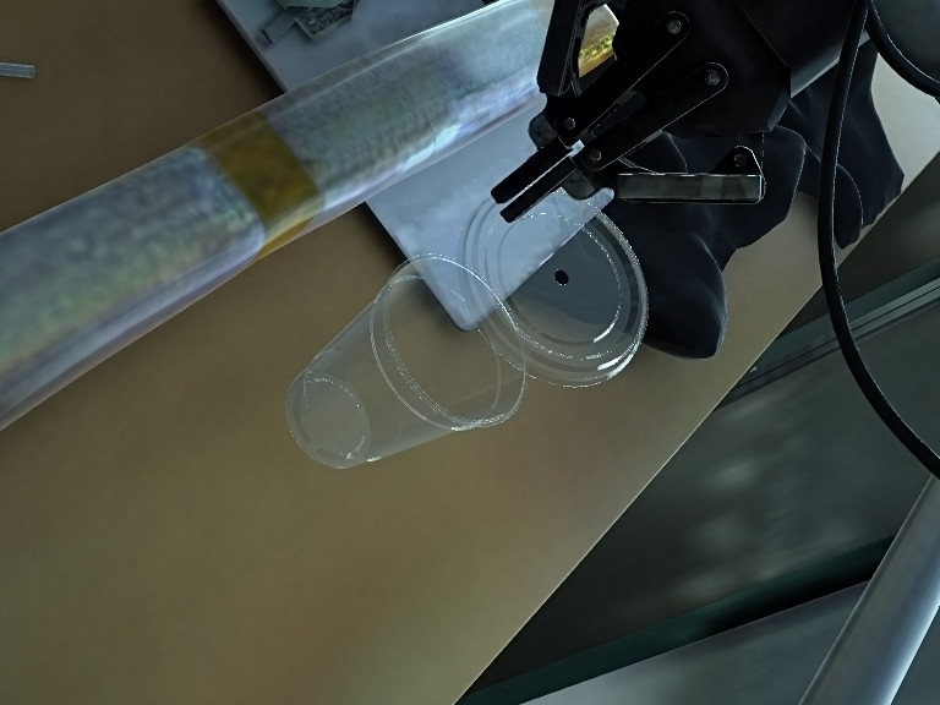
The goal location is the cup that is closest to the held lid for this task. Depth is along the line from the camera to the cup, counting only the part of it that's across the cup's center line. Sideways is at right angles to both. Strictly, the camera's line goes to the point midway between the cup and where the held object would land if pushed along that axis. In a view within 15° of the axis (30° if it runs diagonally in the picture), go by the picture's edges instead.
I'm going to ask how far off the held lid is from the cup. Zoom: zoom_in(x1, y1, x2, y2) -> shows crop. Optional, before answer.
zoom_in(330, 100, 810, 580)
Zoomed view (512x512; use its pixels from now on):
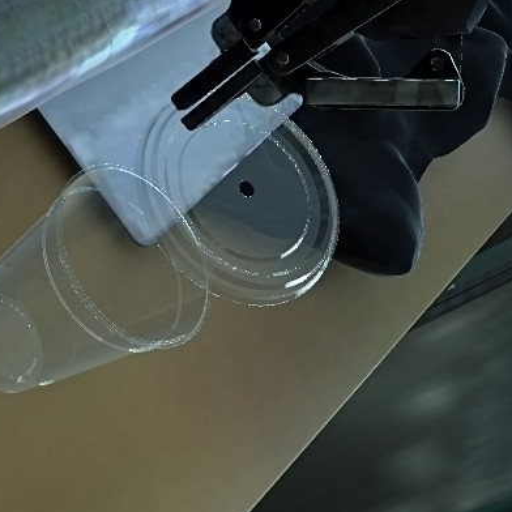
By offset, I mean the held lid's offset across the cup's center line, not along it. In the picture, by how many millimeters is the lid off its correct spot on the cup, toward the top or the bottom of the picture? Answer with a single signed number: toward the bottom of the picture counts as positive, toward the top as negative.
+2 mm
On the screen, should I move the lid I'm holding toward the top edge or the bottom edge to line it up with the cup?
top
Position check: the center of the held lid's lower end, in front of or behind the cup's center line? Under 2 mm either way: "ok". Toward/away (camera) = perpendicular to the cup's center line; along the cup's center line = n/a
In front
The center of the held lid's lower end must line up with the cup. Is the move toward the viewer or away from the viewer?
Away
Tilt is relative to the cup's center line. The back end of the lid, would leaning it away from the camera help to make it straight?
Yes
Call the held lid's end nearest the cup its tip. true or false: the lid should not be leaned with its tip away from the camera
true
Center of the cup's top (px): (136,253)
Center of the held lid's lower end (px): (236,196)
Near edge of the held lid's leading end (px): (159,247)
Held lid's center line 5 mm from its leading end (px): (243,191)
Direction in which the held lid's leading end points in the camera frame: [-0.47, 0.37, 0.80]
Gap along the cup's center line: 81 mm
